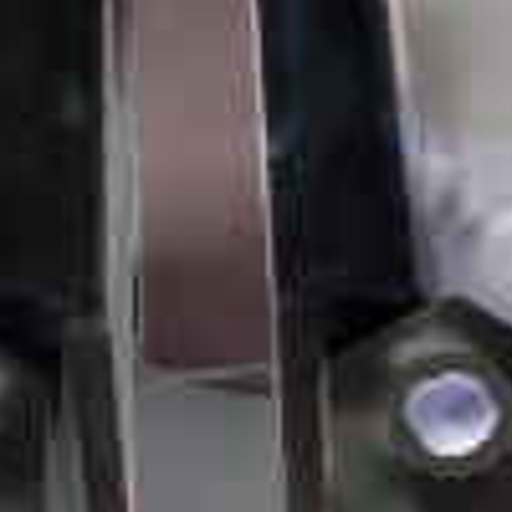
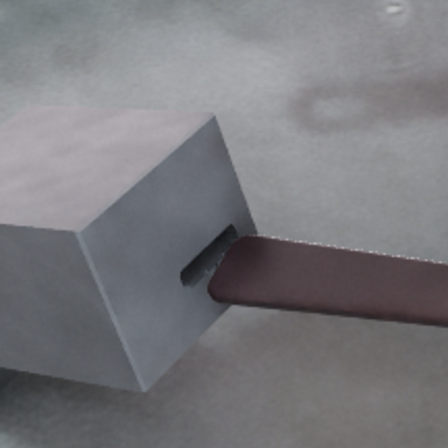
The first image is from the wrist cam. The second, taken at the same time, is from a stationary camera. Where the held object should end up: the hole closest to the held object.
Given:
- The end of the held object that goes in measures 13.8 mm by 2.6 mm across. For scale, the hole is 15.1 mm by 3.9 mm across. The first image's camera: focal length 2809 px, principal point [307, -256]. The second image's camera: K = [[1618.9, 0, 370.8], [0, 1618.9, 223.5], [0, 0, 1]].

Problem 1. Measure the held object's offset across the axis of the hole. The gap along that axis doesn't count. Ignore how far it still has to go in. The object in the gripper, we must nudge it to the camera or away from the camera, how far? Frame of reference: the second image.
Away from the camera, 1.4 mm.
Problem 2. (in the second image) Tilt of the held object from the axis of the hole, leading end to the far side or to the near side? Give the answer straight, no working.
near side
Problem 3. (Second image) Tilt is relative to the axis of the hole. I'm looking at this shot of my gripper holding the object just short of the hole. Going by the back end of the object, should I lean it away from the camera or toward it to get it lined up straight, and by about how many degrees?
Toward the camera, 7°
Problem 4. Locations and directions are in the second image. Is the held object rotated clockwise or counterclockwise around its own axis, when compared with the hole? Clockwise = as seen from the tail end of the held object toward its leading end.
counterclockwise
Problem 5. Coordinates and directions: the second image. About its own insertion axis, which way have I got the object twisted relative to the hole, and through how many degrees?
Counterclockwise, through 12 degrees.
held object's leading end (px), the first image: [226, 356]
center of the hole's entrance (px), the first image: [201, 365]
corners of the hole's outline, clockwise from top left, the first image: [117, 329], [292, 354], [287, 400], [110, 375]
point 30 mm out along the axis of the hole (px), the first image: [217, 274]
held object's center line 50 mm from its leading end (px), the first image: [201, 118]
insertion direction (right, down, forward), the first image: [-0.07, 0.43, 0.90]
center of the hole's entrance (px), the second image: [209, 257]
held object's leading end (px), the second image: [220, 266]
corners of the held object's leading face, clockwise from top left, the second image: [235, 232], [241, 243], [205, 301], [200, 290]
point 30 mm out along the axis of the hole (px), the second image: [360, 273]
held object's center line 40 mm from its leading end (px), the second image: [446, 295]
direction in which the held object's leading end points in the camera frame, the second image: [-0.88, -0.09, 0.47]
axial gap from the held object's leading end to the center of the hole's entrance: 3.7 mm
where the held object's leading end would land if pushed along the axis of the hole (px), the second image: [203, 264]
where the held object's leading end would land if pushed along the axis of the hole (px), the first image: [224, 366]
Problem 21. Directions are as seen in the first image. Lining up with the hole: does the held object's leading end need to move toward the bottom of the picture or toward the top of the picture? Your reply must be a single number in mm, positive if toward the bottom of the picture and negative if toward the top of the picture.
-0.1
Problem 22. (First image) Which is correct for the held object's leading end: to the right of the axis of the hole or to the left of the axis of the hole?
right
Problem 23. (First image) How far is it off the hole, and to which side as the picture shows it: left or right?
1.9 mm to the right
